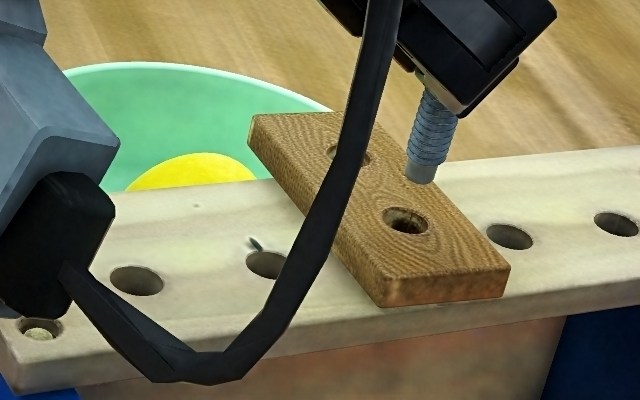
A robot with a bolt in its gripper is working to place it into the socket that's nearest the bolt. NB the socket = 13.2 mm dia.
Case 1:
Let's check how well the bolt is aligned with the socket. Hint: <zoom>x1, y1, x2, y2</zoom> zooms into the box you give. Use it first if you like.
<zoom>250, 40, 500, 290</zoom>
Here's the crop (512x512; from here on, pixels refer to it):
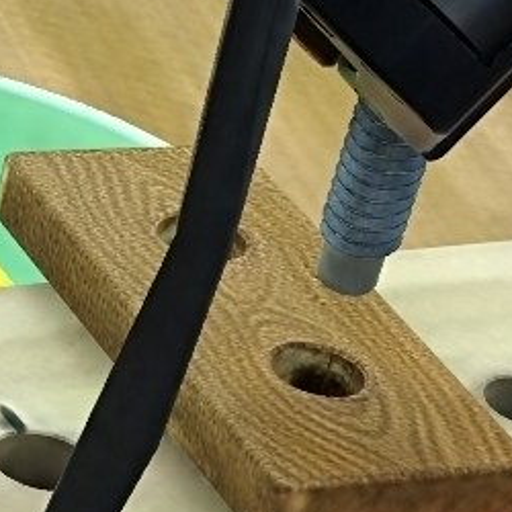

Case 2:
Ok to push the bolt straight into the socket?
Not yet. Tilt the bolt's tail end 11° away from the viewer, pivoting on its lower end. Move the bolt 1.7 mm away from the viewer. Then guide it straight in.
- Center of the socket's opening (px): [318, 369]
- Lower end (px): [346, 277]
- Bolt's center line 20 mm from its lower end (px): [382, 162]
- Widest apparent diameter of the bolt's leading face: 63 px
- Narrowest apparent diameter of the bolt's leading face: 39 px
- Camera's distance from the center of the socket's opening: 52.3 cm
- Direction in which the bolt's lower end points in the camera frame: [-0.20, 0.74, 0.64]
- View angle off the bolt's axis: 52°
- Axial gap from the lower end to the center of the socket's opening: 15.5 mm
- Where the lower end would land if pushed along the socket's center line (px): [319, 375]
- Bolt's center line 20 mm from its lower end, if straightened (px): [381, 146]
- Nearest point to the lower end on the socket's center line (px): [344, 271]
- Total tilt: 11°
